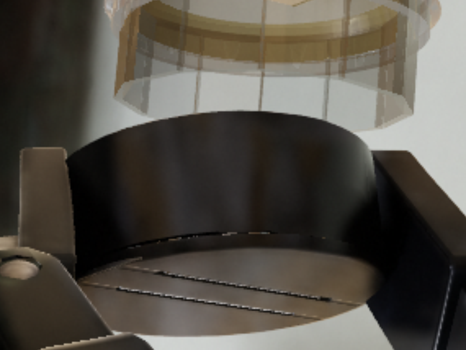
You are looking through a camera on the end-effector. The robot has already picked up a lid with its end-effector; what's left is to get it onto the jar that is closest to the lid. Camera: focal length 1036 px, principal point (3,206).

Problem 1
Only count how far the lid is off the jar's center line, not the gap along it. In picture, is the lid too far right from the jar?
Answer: No

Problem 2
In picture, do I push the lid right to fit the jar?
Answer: Yes

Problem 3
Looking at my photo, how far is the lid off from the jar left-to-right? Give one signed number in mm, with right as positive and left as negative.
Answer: -6.8 mm

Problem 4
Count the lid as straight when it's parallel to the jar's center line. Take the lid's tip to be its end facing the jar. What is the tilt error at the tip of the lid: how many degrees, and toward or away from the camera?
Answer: 13° away from the camera

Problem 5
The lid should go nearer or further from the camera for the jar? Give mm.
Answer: Nearer, 9.1 mm.

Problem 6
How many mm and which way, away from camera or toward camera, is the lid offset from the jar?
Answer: 9.1 mm away from the camera.

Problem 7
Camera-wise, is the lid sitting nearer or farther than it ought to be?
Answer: farther

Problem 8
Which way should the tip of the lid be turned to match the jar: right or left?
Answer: Right
